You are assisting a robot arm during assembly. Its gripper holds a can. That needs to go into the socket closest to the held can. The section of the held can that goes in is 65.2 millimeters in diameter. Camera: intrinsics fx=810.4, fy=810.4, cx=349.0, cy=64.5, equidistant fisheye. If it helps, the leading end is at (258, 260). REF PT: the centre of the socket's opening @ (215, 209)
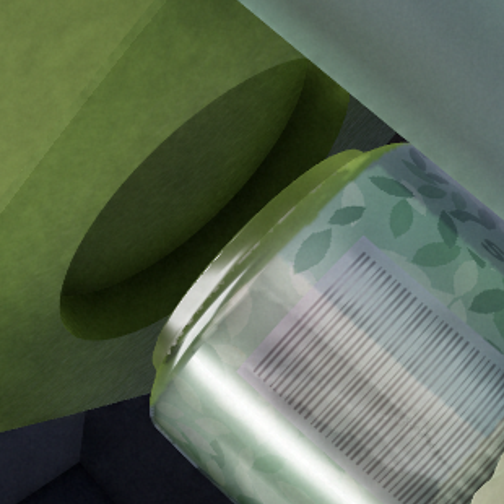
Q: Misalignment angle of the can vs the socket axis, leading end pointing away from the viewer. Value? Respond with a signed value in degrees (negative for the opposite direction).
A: -4
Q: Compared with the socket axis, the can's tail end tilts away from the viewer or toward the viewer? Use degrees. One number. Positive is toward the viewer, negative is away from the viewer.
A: -4
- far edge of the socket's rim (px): (253, 248)
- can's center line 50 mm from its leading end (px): (480, 455)
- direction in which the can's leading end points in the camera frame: [-0.74, -0.61, 0.27]
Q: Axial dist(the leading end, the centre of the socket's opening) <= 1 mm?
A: no
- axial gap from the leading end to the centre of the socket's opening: 12 mm
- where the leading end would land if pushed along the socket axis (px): (212, 214)
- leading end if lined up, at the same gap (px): (262, 255)
